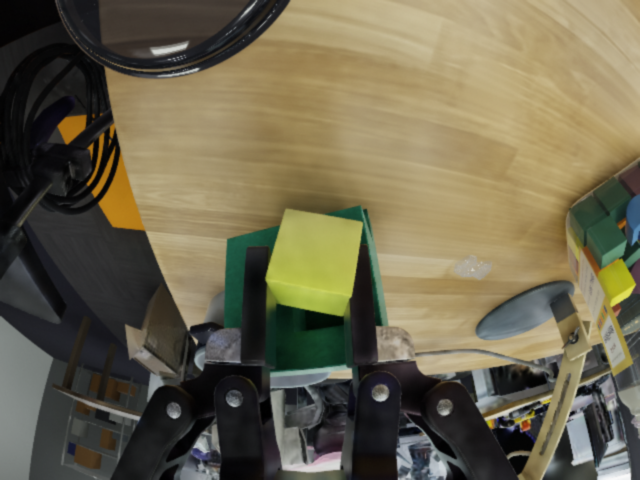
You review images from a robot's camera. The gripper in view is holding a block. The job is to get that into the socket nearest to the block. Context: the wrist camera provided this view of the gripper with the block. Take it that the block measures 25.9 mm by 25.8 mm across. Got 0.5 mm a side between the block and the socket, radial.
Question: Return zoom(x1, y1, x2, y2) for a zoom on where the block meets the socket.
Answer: zoom(240, 210, 390, 360)
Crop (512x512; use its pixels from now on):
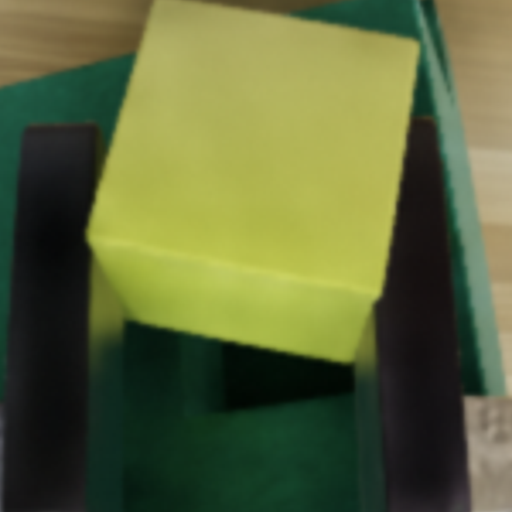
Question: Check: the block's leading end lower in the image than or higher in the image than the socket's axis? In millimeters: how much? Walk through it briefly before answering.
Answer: Leading end at x=258, y=234, socket at x=282, y=291
Gap along the axis ≈ 7.5 mm
Pushed straight in, it lands at x=278, y=254
Its miss has a component of 37.4 px up in the image
Scale that way ≈ 8.04 px/mm
Offset = 37.4 / 8.04 = 4.7 mm
Answer: 4.7 mm higher
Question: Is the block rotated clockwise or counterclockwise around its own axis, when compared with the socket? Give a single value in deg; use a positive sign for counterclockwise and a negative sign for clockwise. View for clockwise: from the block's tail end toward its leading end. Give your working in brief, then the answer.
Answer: Across its leading end, its midline runs from x=147, y=213 to x=371, y=255
Matched to the socket, that would run from x=144, y=243 to x=372, y=224
So it's rolled about 17° clockwise
Answer: -17
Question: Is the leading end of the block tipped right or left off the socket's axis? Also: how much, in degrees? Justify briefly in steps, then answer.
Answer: Leading end at x=258, y=234
20 mm back along its center line: x=259, y=162
If it were straight, that would be at x=195, y=168
The difference has a component of 61.8 px right
At about 9.99 px/mm, that's 61.8 / 9.99 = 6.2 mm
Its tail end leans asin(6.2 / 20) = 18° that way, so its leading end points left
Answer: 18° left
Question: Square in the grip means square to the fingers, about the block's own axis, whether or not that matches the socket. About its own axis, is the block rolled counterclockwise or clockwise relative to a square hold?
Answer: clockwise
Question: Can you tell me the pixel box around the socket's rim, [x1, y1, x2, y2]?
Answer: [170, 165, 410, 417]
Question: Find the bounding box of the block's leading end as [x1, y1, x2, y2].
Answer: [120, 114, 388, 365]
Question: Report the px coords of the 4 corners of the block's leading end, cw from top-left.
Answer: x=173, y=114, x=388, y=153, x=353, y=365, x=120, y=319
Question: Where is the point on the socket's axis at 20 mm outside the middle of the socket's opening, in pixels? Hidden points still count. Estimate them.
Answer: x=226, y=239
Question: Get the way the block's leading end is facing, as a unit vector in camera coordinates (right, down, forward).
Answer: [-0.02, 0.46, 0.89]
